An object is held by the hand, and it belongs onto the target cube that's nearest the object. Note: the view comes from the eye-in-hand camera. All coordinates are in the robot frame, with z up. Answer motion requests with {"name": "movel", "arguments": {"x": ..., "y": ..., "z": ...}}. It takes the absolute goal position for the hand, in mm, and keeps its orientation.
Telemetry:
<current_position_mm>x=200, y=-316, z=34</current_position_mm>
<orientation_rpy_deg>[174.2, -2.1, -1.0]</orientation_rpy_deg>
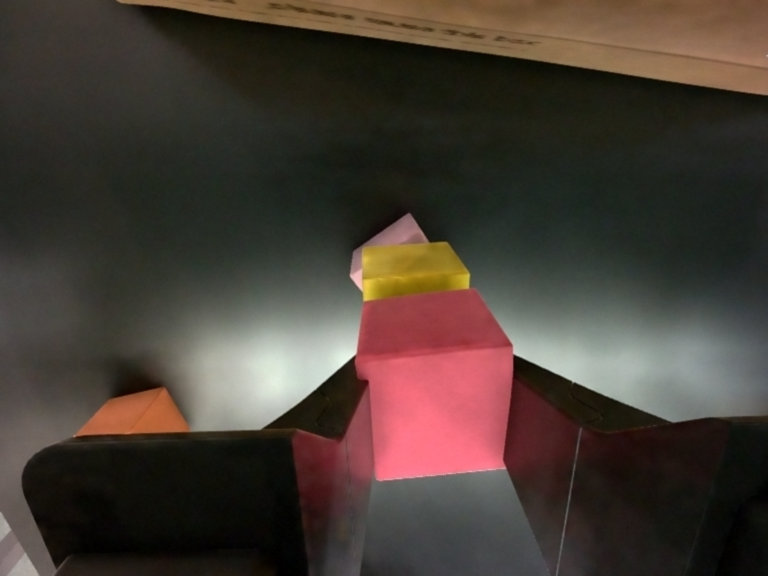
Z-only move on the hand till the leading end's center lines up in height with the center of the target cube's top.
{"name": "movel", "arguments": {"x": 200, "y": -316, "z": 28}}
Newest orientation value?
[174.2, -2.1, -1.0]
